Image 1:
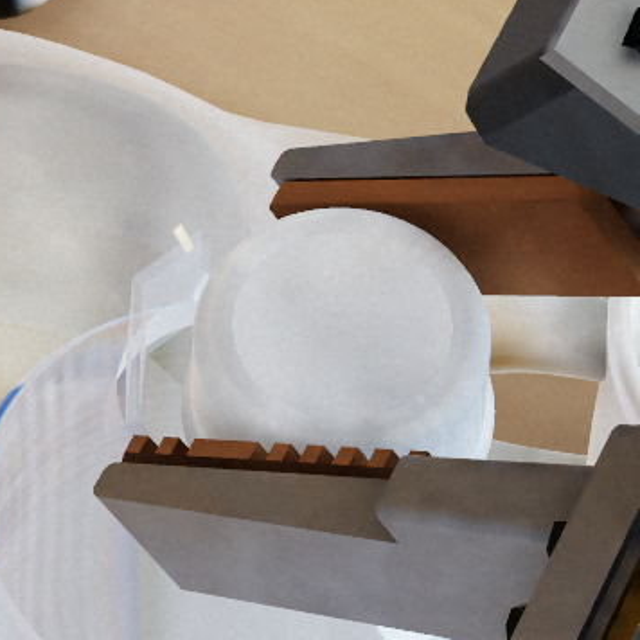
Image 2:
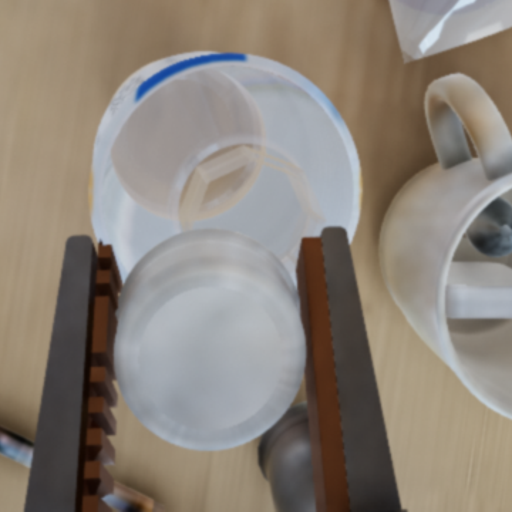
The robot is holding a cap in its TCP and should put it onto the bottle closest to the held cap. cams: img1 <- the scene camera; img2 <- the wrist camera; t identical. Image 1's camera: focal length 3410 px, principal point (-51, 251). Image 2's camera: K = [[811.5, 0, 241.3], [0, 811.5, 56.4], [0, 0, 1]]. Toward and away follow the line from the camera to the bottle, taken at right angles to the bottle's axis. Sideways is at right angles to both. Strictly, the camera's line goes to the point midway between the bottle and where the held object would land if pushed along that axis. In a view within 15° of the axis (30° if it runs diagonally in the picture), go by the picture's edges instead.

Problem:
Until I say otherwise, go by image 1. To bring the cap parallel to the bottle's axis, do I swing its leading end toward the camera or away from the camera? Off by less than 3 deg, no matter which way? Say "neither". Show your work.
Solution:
If it were straight, the cap would be seen about 34° from end-on
It's seen about 30° from end-on
Its tail end leans 34 - 30 = 4° toward the camera, so its leading end points away from the camera
So: toward
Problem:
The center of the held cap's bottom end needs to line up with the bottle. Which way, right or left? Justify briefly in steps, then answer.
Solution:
Leading end at (336, 414), bottle at (242, 321)
Gap along the axis ≈ 4.2 mm
Pushed straight on, it lands at (334, 437)
Its miss has a component of 100.1 px right
Scale that way ≈ 10.03 px/mm
Offset = 100.1 / 10.03 = 10.0 mm
So: left
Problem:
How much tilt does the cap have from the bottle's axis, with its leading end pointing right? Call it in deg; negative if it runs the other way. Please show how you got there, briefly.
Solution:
Leading end at (336, 414)
10 mm back along its center line: (339, 362)
If it were straight, that would be at (342, 355)
The difference has a component of 2.1 px left
At about 10.54 px/mm, that's 2.1 / 10.54 = 0.2 mm
Its tail end leans asin(0.2 / 10) = 1° that way, so its leading end points right
So: 1
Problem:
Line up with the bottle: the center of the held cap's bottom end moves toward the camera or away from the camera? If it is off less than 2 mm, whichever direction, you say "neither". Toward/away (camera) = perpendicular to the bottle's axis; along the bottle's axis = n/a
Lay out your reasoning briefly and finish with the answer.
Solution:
Image 1: leading end at (336, 414), bottle at (242, 321)
Image 2: leading end at (208, 320), bottle at (255, 225)
Let g be the gap along the axis, d the offset away from image 1's camera, and s the offset to the right in image 1
s ≈ 10.0 mm
In image 1 it looks -8.6 mm out along the axis: 0.58 g + 0.81 d - 0.02 s = -8.6
In image 2 it looks -15.6 mm across the axis (right is positive): 0.96 d - 0.27 s = -15.6
Solving: g = 4.3 mm, d = -13.4 mm
So: away
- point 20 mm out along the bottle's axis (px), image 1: (249, 200)
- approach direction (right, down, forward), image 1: [0.04, 0.60, 0.80]
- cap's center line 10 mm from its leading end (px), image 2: (209, 341)
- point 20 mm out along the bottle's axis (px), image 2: (276, 251)
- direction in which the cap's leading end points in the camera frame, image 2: [-0.06, 0.00, 1.00]
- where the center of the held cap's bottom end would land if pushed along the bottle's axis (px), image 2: (206, 312)
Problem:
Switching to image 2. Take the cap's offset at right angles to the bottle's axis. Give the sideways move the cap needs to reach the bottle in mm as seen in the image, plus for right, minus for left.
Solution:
+14.0 mm
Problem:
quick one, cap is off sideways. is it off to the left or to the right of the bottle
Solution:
to the left
